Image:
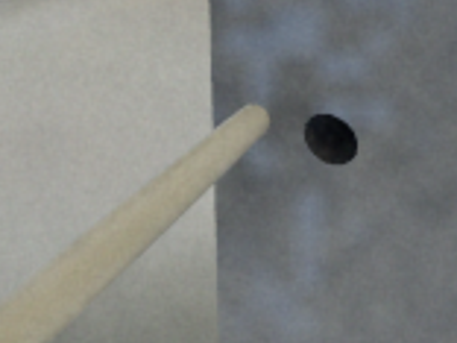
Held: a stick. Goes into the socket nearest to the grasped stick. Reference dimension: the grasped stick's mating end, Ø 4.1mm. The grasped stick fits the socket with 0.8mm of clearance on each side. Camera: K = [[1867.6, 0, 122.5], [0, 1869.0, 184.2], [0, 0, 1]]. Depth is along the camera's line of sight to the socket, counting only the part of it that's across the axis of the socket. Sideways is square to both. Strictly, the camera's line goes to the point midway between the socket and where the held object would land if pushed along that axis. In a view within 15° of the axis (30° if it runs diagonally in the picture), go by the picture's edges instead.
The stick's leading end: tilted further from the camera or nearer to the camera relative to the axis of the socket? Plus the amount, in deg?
12° further
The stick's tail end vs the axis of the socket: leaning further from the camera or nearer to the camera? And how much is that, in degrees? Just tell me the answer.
12° nearer
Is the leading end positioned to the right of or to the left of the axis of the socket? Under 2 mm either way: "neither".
Left
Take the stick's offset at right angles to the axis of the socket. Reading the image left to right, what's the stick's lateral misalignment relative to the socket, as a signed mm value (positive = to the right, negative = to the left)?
-6.8 mm
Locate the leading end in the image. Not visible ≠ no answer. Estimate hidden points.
(255, 118)
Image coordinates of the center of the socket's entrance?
(330, 139)
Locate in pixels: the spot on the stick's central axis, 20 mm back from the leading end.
(171, 192)
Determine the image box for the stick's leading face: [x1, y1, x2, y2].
[239, 102, 271, 135]
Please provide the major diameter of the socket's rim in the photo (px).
59
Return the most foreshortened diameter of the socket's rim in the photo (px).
45
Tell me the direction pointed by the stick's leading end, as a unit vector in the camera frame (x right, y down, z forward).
[0.43, -0.35, 0.83]
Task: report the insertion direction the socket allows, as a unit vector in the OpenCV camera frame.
[0.50, -0.51, 0.70]
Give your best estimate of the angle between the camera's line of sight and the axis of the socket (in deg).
40
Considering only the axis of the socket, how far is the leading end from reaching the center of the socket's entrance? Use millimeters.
2.9 mm
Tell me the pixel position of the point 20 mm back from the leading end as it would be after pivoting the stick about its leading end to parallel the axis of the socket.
(155, 226)
